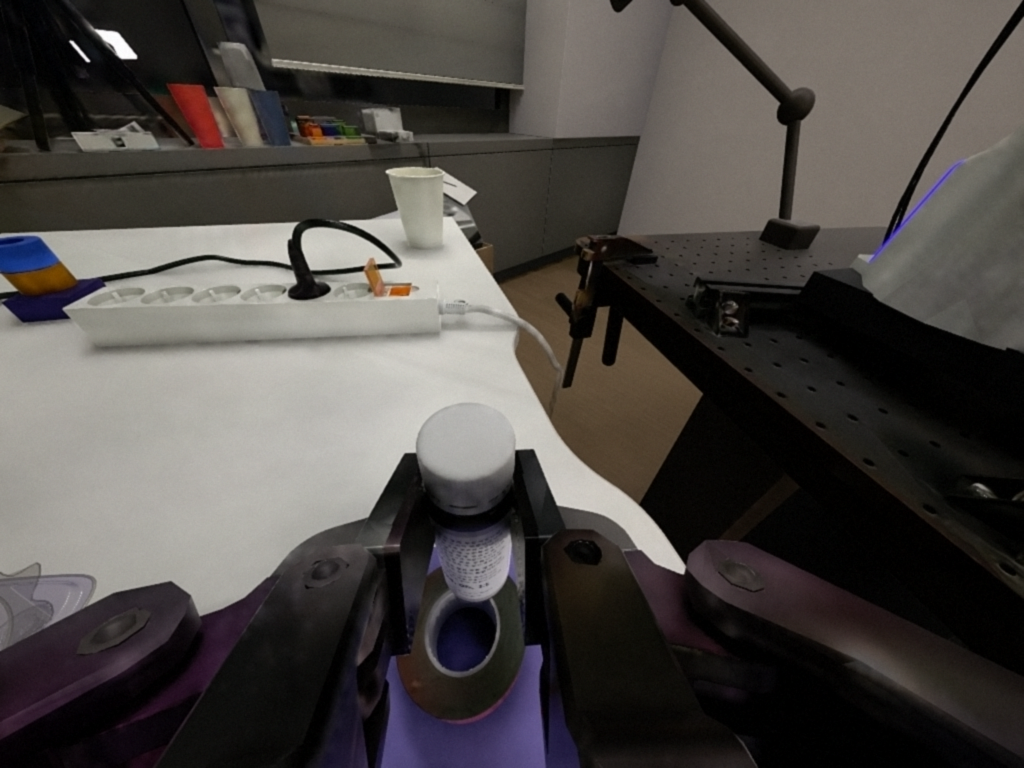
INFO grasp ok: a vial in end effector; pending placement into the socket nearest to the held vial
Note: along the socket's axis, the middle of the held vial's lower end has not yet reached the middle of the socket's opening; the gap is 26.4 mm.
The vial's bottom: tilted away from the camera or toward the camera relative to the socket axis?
away
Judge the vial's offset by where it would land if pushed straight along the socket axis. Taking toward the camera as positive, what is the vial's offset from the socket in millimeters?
-10.6 mm
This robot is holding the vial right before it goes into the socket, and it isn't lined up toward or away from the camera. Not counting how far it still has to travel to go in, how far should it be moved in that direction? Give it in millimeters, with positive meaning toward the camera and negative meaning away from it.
+10.6 mm
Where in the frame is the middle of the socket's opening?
(462, 626)
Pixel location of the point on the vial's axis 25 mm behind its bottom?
(474, 539)
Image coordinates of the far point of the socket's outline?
(458, 589)
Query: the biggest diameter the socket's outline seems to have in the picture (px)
83
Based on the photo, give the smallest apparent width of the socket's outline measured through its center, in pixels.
67
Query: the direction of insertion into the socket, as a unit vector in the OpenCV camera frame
[-0.04, 0.76, 0.65]
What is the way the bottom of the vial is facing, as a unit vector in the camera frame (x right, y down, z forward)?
[-0.04, 0.74, 0.67]
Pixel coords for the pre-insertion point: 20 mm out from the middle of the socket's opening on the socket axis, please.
(459, 611)
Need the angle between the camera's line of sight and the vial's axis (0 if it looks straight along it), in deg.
18
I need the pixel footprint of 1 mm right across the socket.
2.6
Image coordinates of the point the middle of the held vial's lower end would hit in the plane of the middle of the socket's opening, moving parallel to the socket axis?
(479, 591)
